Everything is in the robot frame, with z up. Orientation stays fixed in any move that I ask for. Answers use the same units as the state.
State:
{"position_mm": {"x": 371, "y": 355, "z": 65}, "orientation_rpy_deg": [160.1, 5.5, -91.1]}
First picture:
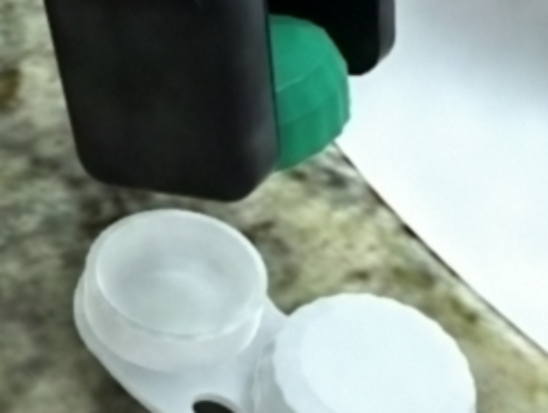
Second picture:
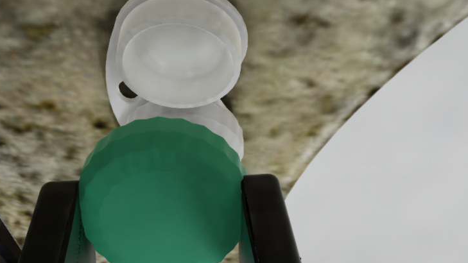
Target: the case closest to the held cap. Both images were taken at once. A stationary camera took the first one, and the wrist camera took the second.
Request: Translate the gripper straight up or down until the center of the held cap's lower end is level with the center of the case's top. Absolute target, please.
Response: {"x": 371, "y": 355, "z": 36}
